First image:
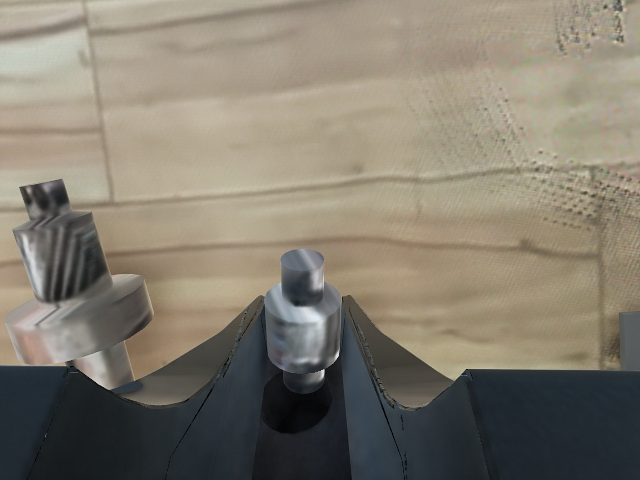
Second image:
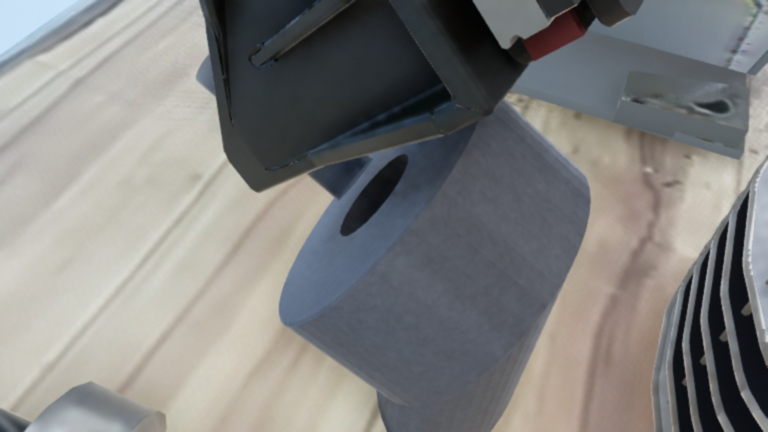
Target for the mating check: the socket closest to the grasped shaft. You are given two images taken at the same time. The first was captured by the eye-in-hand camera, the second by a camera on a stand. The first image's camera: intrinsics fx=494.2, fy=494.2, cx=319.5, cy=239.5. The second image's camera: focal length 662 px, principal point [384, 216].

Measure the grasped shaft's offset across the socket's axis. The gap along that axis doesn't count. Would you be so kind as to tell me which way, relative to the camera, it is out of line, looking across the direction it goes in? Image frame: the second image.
Away from the camera
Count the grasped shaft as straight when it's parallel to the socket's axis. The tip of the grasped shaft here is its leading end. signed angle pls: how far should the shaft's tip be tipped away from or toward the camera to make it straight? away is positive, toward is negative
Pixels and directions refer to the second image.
+16°
